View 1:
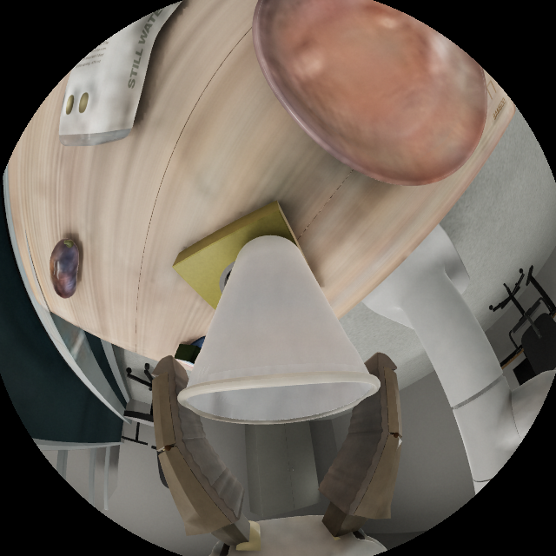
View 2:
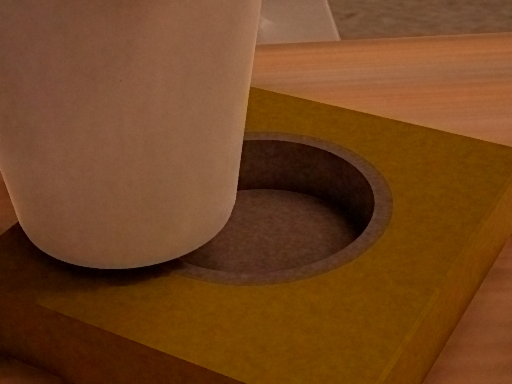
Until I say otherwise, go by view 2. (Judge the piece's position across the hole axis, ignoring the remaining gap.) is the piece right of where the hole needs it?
no

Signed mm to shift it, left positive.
-37 mm

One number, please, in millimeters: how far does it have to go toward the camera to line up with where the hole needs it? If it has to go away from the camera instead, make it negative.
-5 mm

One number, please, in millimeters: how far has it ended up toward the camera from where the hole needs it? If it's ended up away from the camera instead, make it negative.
+5 mm

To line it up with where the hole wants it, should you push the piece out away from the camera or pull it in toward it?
Push out
